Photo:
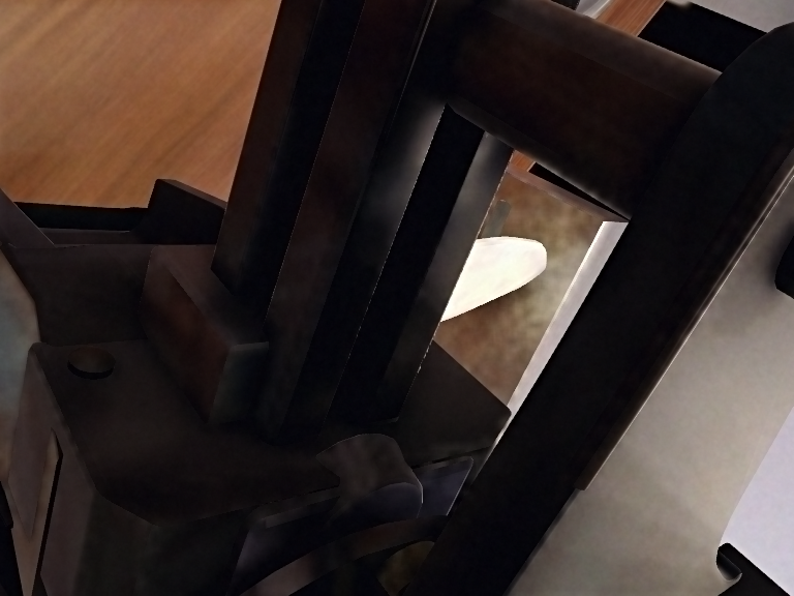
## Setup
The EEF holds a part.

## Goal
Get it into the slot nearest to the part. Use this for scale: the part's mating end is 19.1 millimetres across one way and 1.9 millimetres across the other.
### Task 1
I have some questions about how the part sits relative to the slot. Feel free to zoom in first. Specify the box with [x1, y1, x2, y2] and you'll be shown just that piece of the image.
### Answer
[390, 110, 690, 410]
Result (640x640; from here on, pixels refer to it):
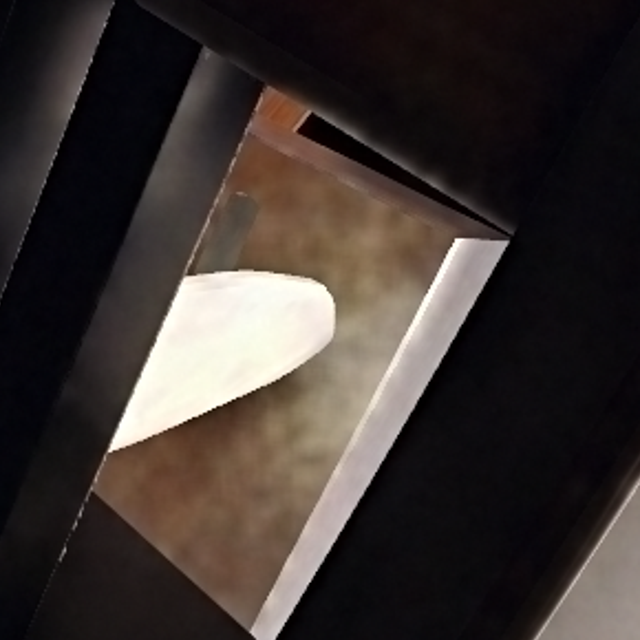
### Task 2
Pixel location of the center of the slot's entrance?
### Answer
(205, 288)
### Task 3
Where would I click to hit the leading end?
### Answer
(323, 339)
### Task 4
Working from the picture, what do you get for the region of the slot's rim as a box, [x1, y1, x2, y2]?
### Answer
[155, 193, 257, 381]
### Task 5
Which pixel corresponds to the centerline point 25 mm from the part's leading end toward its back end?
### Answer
(178, 360)
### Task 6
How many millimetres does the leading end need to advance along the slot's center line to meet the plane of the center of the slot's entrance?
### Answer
1 mm
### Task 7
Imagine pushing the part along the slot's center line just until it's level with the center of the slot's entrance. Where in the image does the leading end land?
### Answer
(326, 338)
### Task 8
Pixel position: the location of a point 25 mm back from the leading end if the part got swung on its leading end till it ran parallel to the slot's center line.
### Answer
(231, 350)
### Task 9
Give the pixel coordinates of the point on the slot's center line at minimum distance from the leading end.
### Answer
(201, 288)
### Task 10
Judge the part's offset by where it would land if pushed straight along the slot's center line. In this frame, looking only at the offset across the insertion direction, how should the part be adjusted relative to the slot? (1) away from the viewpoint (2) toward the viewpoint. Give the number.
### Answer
1
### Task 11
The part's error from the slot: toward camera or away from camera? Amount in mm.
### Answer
Toward camera, 13 mm.
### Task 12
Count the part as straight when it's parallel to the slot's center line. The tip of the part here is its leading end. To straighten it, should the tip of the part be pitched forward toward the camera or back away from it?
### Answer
The tip should be pitched back away from the camera.
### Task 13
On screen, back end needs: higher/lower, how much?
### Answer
Higher, 2°
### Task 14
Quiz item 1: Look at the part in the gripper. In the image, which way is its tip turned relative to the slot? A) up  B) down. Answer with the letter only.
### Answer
A
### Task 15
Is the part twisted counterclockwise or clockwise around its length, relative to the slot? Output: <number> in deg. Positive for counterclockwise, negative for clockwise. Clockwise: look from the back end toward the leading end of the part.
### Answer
-19
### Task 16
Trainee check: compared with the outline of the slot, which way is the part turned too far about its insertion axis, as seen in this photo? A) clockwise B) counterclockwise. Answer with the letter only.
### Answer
A
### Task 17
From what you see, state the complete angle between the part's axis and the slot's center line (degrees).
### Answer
12°
